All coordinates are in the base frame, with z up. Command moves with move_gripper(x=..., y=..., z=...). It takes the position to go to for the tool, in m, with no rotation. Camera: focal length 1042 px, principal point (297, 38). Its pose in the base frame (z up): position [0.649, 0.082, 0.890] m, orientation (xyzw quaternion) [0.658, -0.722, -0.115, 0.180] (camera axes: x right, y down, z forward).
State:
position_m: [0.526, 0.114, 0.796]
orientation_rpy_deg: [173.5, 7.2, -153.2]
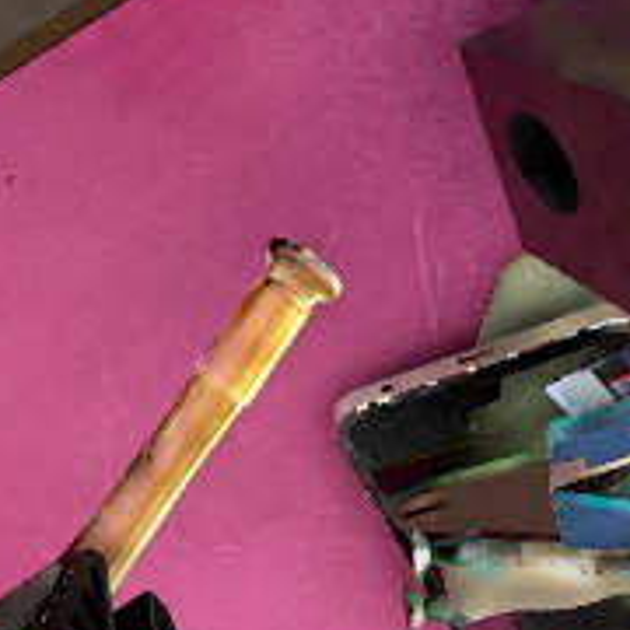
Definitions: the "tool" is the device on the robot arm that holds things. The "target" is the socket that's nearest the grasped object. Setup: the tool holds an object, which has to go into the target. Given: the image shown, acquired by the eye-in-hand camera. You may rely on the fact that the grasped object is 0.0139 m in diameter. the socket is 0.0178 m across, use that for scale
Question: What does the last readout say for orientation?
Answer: [173.5, 7.2, -153.2]
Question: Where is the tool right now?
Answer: [0.526, 0.114, 0.796]
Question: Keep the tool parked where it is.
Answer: move_gripper(x=0.526, y=0.114, z=0.796)
